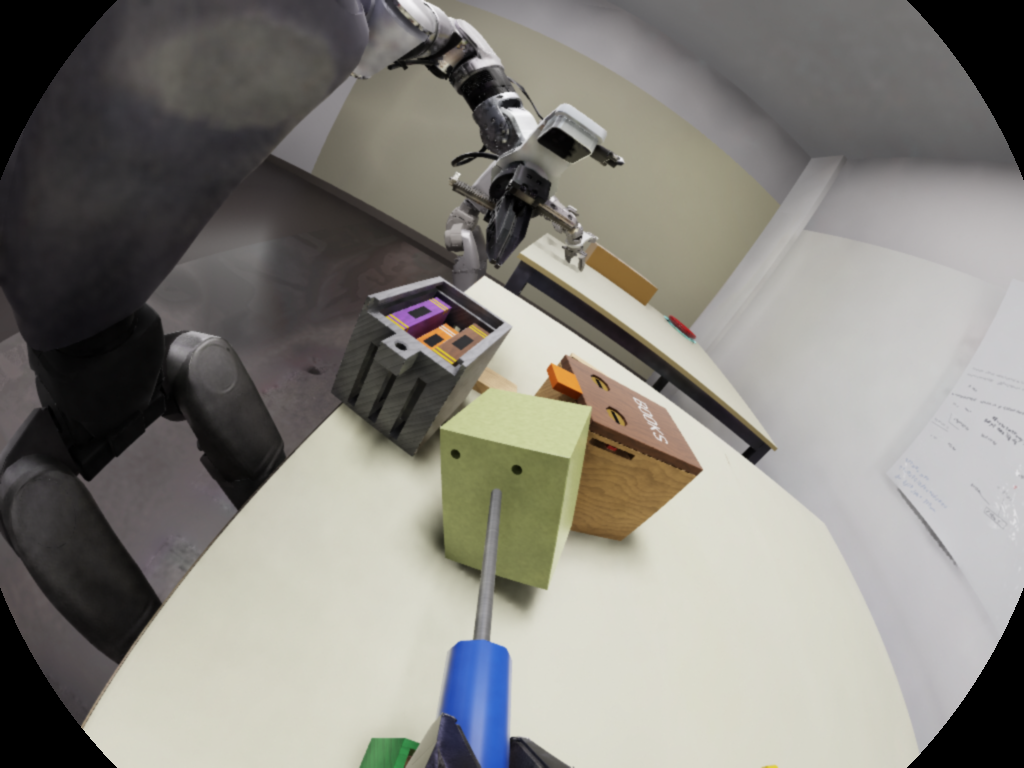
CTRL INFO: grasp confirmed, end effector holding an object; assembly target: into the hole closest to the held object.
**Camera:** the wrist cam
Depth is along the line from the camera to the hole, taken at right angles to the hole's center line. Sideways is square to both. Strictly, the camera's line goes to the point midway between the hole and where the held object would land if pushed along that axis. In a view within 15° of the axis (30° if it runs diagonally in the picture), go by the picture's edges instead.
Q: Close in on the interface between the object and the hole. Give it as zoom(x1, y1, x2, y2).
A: zoom(450, 440, 560, 550)
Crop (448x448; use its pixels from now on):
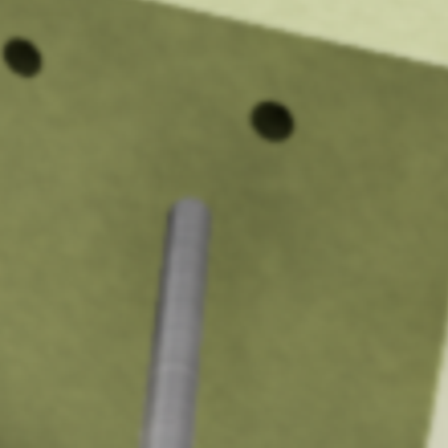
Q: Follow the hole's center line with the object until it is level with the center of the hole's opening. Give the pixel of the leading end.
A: (244, 129)
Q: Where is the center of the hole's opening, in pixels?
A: (272, 121)
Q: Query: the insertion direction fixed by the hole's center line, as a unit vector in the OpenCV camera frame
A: [0.34, -0.30, 0.89]
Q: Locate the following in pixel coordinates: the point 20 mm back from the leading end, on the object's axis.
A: (178, 328)
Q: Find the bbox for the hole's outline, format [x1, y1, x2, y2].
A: [250, 101, 294, 141]
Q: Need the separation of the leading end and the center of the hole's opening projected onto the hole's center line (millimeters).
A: 15.9
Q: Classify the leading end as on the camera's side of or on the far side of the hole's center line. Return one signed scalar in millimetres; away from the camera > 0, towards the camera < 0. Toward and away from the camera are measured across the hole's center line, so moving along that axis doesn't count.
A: 3.0
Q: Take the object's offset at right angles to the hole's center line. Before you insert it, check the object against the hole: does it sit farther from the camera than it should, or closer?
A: Farther
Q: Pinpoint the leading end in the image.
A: (190, 207)
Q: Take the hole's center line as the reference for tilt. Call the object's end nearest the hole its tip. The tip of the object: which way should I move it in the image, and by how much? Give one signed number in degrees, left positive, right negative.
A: -16°
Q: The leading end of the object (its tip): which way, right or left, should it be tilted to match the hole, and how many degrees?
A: Right, 16°
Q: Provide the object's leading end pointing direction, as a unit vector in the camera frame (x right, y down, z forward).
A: [0.02, -0.30, 0.95]
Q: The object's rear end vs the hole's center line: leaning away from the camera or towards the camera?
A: towards
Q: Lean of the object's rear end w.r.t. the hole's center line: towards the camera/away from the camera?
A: towards
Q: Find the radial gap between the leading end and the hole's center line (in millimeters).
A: 3.6
